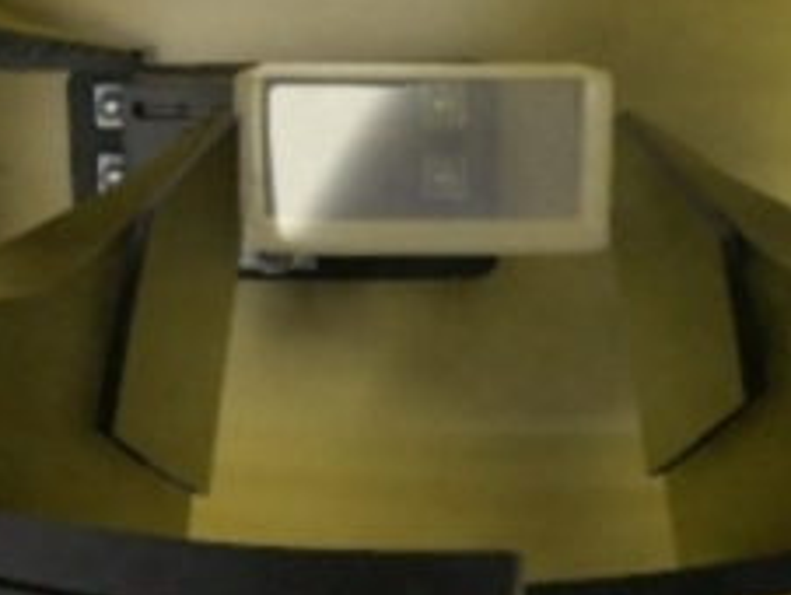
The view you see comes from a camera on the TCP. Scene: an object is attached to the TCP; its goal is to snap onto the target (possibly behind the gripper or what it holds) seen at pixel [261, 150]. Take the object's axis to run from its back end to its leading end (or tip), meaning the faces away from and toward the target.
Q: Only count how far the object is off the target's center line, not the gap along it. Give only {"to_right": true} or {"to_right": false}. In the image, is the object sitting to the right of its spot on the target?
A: {"to_right": true}

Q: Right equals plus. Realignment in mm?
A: -33.0 mm

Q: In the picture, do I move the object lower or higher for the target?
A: Move it lower in the picture.

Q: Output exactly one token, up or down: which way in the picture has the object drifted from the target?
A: up
